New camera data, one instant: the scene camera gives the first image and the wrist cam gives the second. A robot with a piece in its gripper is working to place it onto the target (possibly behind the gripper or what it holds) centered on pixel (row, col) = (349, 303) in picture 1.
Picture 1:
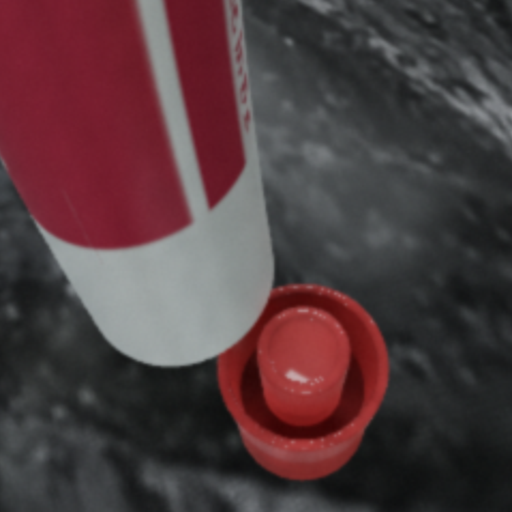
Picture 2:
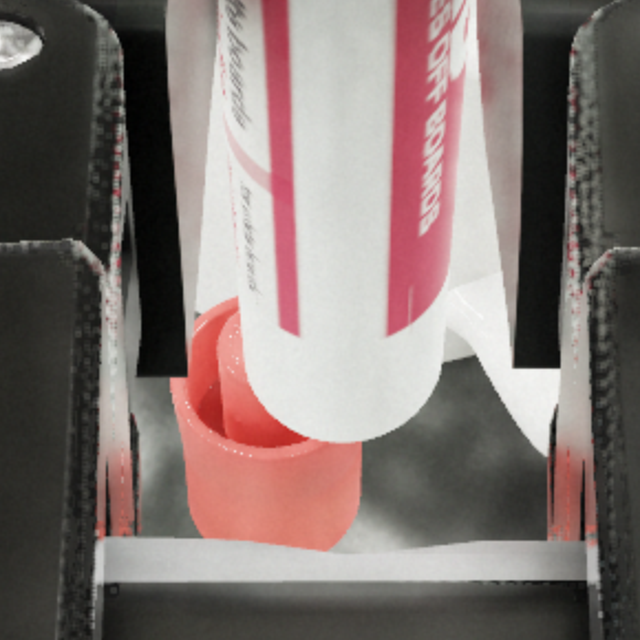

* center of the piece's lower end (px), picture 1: (181, 279)
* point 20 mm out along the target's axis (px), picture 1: (307, 265)
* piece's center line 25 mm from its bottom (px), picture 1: (115, 82)
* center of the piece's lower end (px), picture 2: (343, 354)
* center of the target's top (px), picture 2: (270, 342)
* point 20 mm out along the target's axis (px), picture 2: (266, 211)
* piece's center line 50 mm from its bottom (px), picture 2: (342, 33)
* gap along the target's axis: 12.1 mm
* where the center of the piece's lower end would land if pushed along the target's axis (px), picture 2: (342, 429)
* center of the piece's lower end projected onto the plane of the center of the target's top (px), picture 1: (195, 328)
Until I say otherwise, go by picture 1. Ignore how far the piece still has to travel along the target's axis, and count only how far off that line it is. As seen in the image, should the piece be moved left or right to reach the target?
Right
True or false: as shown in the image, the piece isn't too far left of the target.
False
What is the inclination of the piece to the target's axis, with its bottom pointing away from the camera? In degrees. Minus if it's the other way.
-6
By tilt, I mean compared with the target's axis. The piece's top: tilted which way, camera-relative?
Away from the camera.
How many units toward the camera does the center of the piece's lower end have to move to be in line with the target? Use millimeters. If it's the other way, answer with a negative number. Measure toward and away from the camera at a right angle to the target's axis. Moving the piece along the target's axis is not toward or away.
3.9
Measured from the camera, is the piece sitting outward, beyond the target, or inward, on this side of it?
Outward
